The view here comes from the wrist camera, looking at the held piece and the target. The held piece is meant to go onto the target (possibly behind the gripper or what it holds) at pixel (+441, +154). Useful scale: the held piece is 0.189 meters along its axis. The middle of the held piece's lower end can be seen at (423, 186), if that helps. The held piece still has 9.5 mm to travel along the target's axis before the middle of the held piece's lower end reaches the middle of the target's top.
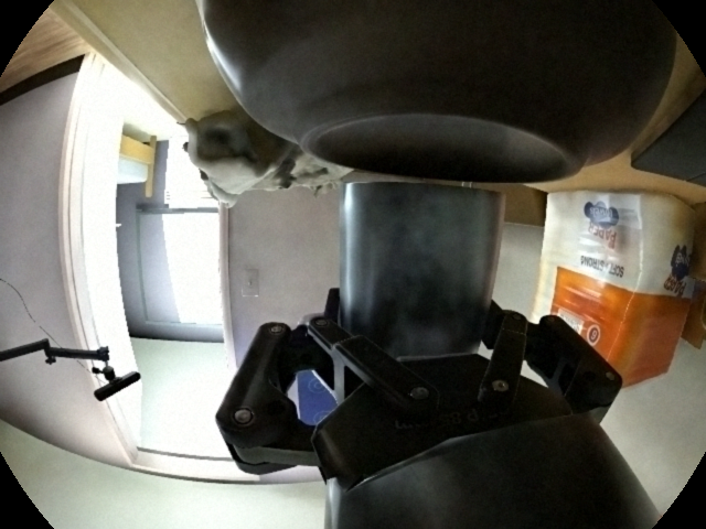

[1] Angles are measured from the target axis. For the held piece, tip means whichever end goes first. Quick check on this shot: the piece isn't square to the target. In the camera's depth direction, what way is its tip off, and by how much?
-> Toward the camera, 5°
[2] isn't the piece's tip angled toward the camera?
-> yes
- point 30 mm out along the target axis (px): (436, 232)
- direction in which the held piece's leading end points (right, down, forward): [0.02, -0.97, -0.26]
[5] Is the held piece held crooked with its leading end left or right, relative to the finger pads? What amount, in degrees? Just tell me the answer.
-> 1 deg right
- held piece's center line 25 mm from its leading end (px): (420, 237)
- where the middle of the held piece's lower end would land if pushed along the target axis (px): (424, 167)
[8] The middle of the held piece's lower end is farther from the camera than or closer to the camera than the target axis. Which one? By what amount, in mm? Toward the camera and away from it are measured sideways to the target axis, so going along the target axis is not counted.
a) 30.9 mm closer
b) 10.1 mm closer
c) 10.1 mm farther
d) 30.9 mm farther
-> d
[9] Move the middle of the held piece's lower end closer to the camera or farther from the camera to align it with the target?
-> closer
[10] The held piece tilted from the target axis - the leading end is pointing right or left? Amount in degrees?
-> 1 deg left
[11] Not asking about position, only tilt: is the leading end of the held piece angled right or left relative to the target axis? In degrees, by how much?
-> 1 deg left
